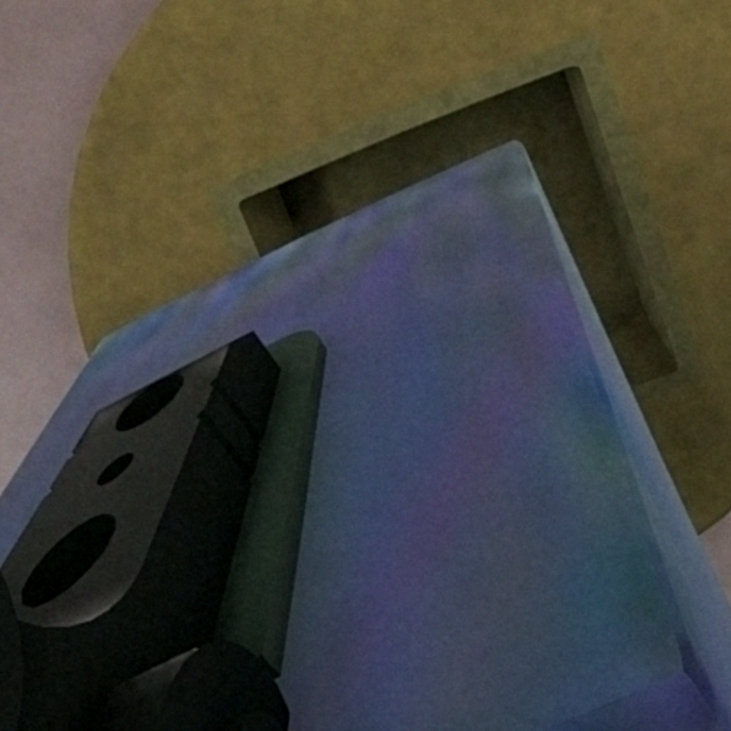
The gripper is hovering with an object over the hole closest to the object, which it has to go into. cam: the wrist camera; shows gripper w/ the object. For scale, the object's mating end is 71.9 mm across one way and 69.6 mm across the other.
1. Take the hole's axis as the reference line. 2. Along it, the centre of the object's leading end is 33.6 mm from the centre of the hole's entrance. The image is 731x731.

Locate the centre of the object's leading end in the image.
(396, 411)
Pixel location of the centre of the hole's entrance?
(461, 291)
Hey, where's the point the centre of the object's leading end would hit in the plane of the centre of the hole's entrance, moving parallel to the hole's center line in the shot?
(407, 318)
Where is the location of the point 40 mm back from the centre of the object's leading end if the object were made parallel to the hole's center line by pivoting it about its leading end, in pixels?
(371, 621)
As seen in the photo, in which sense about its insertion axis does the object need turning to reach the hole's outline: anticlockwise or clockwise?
clockwise
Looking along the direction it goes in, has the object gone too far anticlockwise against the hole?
Yes
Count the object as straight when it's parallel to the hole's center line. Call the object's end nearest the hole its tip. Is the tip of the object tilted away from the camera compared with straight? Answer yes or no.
no
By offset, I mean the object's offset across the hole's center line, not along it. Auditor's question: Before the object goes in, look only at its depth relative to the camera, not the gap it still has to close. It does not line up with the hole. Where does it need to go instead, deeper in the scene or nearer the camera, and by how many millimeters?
Nearer the camera, 6.6 mm
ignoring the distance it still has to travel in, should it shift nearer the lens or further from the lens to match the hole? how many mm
nearer the lens, 6.6 mm
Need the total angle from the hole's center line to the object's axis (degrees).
5.6°
